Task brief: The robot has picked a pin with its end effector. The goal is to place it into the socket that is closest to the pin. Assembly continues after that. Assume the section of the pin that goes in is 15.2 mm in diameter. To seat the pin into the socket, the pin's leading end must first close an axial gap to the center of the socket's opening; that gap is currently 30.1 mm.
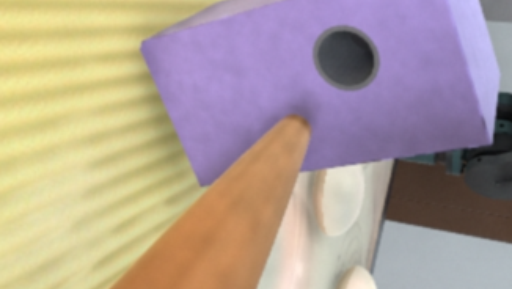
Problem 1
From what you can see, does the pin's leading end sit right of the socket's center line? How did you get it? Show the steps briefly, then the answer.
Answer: Leading end at [296, 127], socket at [345, 58]
Gap along the axis ≈ 30.1 mm
Pushed straight in, it lands at [336, 78]
Its miss has a component of 8.9 px left
Scale that way ≈ 3.35 px/mm
Offset = 8.9 / 3.35 = 2.7 mm
Answer: No
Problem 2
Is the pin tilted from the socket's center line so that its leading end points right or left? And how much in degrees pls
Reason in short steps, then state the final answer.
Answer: Leading end at [296, 127]
30 mm back along its center line: [241, 212]
If it were straight, that would be at [236, 202]
The difference has a component of 5.1 px right
At about 4.84 px/mm, that's 5.1 / 4.84 = 1.1 mm
Its back end leans asin(1.1 / 30) = 2° that way, so its leading end points left
Answer: Left, 2°
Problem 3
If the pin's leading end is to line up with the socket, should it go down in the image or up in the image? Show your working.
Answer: Leading end at [296, 127], socket at [345, 58]
Gap along the axis ≈ 30.1 mm
Pushed straight in, it lands at [336, 78]
Its miss has a component of 20.7 px down in the image
Scale that way ≈ 3.22 px/mm
Offset = 20.7 / 3.22 = 6.4 mm
Answer: Up
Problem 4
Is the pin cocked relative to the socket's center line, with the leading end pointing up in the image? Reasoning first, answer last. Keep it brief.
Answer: Leading end at [296, 127]
30 mm back along its center line: [241, 212]
If it were straight, that would be at [236, 202]
The difference has a component of 9.3 px down in the image
At about 4.43 px/mm, that's 9.3 / 4.43 = 2.1 mm
Its back end leans asin(2.1 / 30) = 4° that way, so its leading end points up in the image
Answer: Yes
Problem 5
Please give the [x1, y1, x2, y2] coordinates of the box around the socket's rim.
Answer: [317, 30, 374, 86]
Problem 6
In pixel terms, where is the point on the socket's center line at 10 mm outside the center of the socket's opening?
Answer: [334, 72]
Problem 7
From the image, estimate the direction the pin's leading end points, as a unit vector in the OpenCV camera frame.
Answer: [0.28, -0.38, 0.88]
